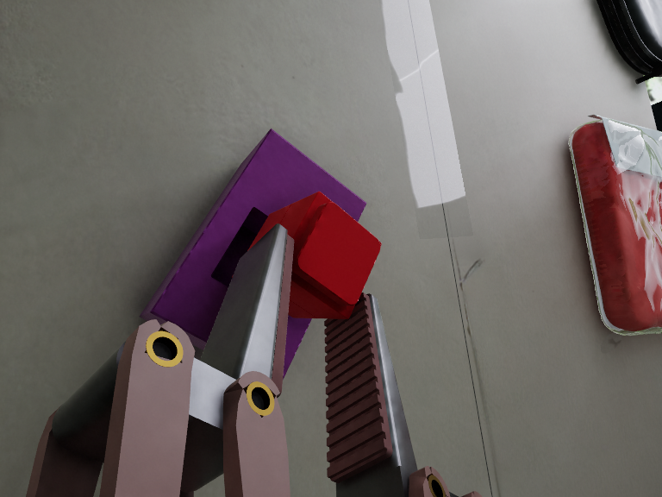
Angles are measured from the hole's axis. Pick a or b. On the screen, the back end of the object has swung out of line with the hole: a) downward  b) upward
a
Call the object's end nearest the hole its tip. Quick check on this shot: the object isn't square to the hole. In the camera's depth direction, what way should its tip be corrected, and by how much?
Away from the camera, 3°
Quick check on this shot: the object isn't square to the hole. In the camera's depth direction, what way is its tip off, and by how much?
Toward the camera, 3°
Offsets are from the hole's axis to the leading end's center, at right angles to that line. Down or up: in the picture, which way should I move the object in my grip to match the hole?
up
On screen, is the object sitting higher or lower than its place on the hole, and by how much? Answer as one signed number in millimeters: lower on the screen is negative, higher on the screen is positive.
-3.3 mm
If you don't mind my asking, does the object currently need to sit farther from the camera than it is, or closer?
closer
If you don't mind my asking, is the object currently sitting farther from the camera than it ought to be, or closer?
farther
